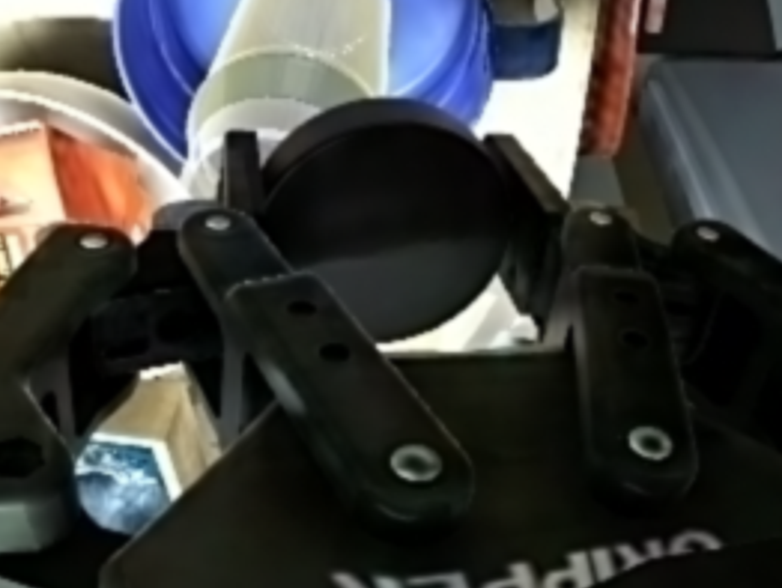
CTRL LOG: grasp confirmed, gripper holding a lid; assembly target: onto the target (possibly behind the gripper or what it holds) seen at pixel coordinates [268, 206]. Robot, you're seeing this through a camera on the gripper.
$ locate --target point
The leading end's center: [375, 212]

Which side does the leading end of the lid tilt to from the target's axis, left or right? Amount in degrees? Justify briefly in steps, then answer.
Leading end at [375, 212]
10 mm back along its center line: [384, 241]
If it were straight, that would be at [372, 247]
The difference has a component of 10.3 px right
At about 5.31 px/mm, that's 10.3 / 5.31 = 1.9 mm
Its rear end leans asin(1.9 / 10) = 11° that way, so its leading end points left
Answer: left, 11°
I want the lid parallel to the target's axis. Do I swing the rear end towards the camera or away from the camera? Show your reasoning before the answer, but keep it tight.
Leading end at [375, 212]
10 mm back along its center line: [384, 241]
If it were straight, that would be at [372, 247]
The difference has a component of 6.7 px towards the camera
At about 4.02 px/mm, that's 6.7 / 4.02 = 1.7 mm
Its rear end leans asin(1.7 / 10) = 10° that way, so its leading end points away from the camera
Answer: away
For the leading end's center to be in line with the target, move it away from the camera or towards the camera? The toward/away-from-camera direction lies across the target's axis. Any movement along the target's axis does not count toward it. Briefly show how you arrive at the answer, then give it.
Leading end at [375, 212], target at [268, 206]
Gap along the axis ≈ 9.7 mm
Pushed straight on, it lands at [378, 182]
Its miss has a component of 41.2 px towards the camera
Scale that way ≈ 3.7 px/mm
Offset = 41.2 / 3.7 = 11.1 mm
Answer: away
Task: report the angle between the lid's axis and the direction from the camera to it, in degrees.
33°
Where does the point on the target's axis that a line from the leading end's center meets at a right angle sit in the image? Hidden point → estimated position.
[261, 235]
